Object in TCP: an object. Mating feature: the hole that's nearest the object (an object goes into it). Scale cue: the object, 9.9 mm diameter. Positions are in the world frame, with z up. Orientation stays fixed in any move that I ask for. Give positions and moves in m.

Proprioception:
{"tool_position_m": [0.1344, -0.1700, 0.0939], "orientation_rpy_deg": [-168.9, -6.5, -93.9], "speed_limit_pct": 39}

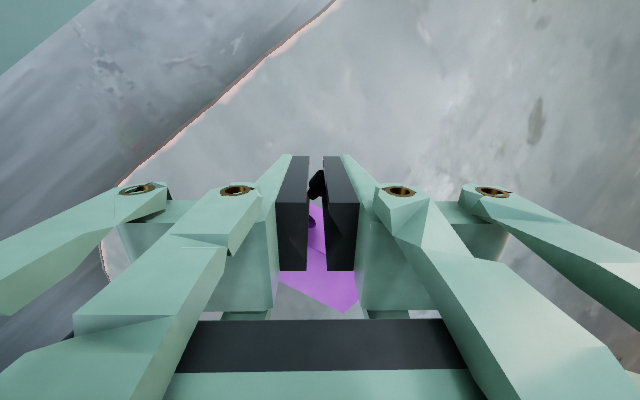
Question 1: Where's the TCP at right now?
[0.1344, -0.1700, 0.0939]
